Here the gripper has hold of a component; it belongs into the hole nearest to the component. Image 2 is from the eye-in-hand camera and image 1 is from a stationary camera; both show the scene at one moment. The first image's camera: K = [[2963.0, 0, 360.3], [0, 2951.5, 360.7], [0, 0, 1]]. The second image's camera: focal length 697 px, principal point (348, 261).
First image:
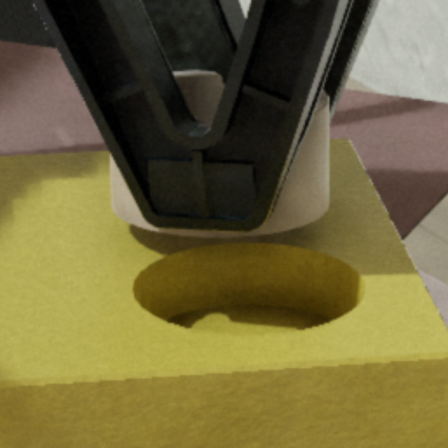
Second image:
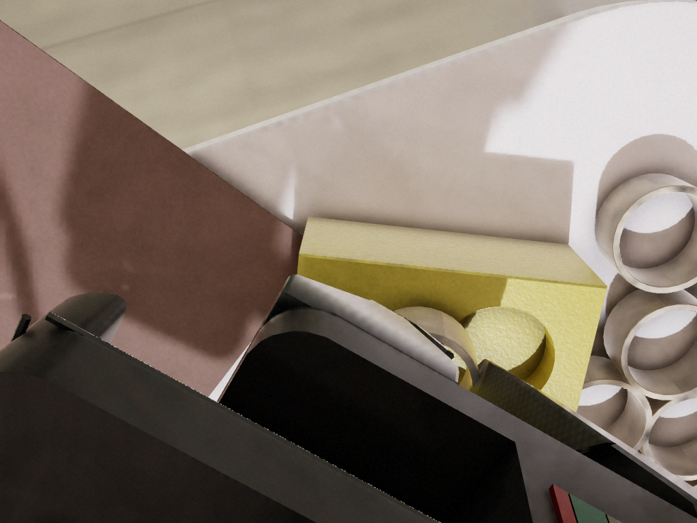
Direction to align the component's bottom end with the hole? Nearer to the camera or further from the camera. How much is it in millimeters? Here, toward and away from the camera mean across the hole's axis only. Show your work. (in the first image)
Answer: The first image: leading end at (220, 204), hole at (249, 287)
The second image: leading end at (417, 360), hole at (496, 359)
Let g be the gap along the axis, d the offset away from the first image's camera, and s the offset to the right in the first image
s ≈ -3.3 mm
In the first image it looks 9.8 mm out along the axis: 0.92 g + 0.4 d = 9.8
In the second image it looks -16.1 mm across the axis (right is positive): -0.79 d + 0.62 s = -16.1
Solving: g = 2.9 mm, d = 17.8 mm
Answer: Nearer, 17.8 mm
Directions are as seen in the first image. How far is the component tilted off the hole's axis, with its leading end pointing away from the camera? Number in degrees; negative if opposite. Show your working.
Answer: Leading end at (220, 204)
10 mm back along its center line: (219, 122)
If it were straight, that would be at (219, 124)
The difference has a component of 2.2 px further from the camera
At about 2.97 px/mm, that's 2.2 / 2.97 = 0.7 mm
Its tail end leans asin(0.7 / 10) = 4° that way, so its leading end points nearer to the camera
Answer: -4
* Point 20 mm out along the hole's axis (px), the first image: (248, 120)
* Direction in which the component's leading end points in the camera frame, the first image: [-0.01, 0.94, 0.35]
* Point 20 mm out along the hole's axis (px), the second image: (515, 406)
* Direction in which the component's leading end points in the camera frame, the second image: [0.08, -0.31, 0.95]
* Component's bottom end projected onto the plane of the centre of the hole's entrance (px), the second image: (416, 354)
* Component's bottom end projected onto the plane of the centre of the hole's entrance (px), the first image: (220, 227)
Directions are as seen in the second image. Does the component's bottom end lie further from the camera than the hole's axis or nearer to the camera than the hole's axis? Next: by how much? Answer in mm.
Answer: Nearer, 6.7 mm
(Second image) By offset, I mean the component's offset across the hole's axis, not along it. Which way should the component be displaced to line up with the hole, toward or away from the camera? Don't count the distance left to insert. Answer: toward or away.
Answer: away
